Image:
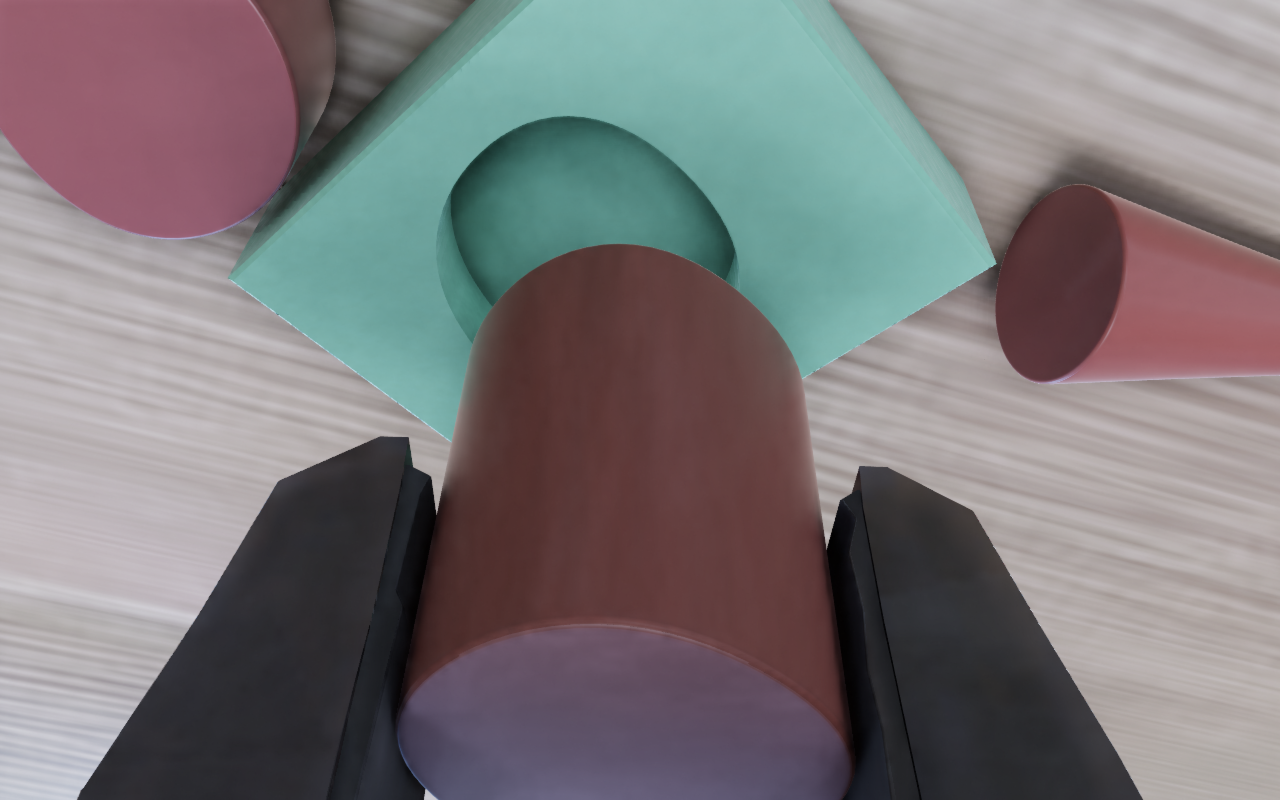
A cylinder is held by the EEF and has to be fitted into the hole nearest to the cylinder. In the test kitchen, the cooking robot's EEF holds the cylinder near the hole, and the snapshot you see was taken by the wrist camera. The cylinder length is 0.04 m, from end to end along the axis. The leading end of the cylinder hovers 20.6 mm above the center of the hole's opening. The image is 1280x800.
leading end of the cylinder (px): (631, 398)
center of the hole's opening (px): (583, 281)
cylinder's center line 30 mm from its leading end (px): (616, 658)
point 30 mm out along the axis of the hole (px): (561, 462)
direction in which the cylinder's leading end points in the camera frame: [0.04, -0.71, 0.70]
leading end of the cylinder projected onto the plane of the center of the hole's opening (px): (638, 282)
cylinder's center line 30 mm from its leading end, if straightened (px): (619, 645)
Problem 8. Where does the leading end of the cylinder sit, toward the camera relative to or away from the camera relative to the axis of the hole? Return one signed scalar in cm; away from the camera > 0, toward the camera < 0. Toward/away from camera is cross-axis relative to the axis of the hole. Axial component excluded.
-0.06
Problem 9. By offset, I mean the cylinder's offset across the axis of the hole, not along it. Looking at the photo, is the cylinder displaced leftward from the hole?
No
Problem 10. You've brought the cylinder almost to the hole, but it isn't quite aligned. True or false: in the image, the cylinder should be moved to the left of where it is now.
True
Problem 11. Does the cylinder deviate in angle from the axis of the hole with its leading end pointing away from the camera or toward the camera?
toward
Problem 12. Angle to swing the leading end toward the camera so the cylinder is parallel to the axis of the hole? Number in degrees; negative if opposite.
-4
